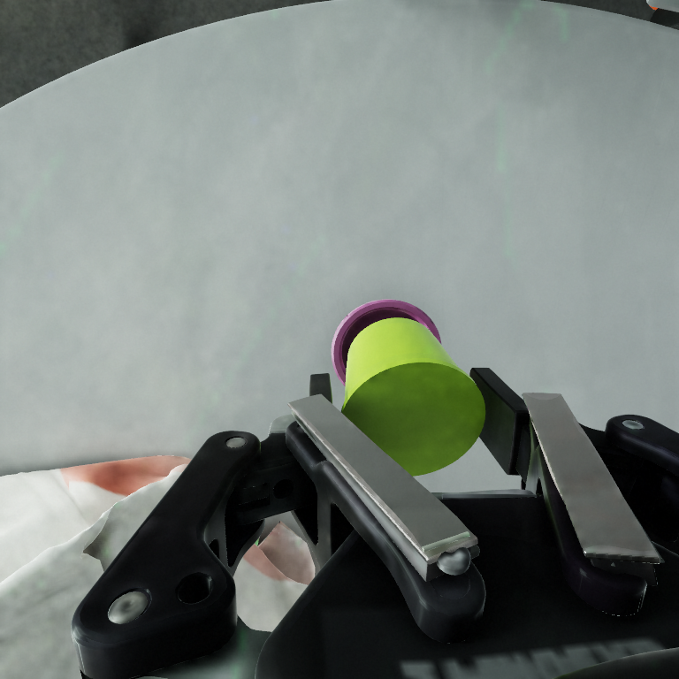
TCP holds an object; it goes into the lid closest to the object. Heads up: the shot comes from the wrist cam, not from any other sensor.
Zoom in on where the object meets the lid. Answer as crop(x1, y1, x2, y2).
crop(240, 280, 470, 510)
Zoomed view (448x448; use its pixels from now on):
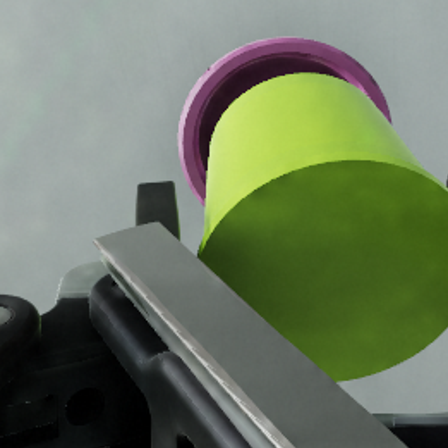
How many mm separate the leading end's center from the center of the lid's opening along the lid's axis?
Can't tell exactly when looking along the axis: about 16 to 37 mm. A look from the side would help.
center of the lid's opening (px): (287, 140)
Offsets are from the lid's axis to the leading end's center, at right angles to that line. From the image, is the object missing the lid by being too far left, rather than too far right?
Yes
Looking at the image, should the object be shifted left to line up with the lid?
No
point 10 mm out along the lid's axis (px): (294, 147)
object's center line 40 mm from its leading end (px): (339, 254)
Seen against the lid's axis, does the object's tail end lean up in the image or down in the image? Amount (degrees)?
down, 17 degrees
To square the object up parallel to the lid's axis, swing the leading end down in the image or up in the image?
down
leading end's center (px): (296, 147)
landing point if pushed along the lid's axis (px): (282, 133)
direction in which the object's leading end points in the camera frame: [-0.08, -0.43, 0.90]
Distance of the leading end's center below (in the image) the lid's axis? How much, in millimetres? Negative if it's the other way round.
-1.6
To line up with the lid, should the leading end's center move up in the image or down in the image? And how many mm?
down, 1.6 mm
